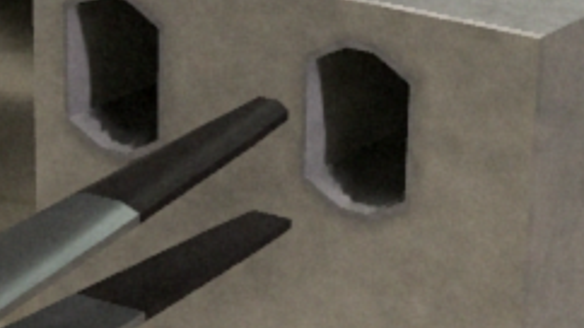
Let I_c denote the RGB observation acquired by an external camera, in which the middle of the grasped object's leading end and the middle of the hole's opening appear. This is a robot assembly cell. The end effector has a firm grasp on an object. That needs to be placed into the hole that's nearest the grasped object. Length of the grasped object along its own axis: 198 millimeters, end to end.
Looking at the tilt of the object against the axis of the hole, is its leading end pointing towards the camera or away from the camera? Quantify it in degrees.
2.0° towards
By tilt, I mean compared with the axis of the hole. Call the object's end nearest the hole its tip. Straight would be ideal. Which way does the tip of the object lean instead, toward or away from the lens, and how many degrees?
Toward the lens, 2.0°
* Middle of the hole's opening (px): (356, 131)
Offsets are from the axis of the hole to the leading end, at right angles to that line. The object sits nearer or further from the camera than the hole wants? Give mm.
Further, 2.6 mm.
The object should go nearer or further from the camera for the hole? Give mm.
Nearer, 2.6 mm.
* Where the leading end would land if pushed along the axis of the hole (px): (337, 133)
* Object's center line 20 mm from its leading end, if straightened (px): (165, 215)
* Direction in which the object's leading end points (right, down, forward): [0.53, -0.37, 0.77]
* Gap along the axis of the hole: 13.9 mm
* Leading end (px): (270, 165)
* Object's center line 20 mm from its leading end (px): (164, 225)
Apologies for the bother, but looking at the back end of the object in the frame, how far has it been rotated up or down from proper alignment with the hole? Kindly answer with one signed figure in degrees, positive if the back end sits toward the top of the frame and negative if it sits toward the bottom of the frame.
-2.9°
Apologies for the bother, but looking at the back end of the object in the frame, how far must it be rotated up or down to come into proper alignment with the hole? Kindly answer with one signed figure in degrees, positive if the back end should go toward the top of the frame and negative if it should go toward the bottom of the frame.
+2.9°
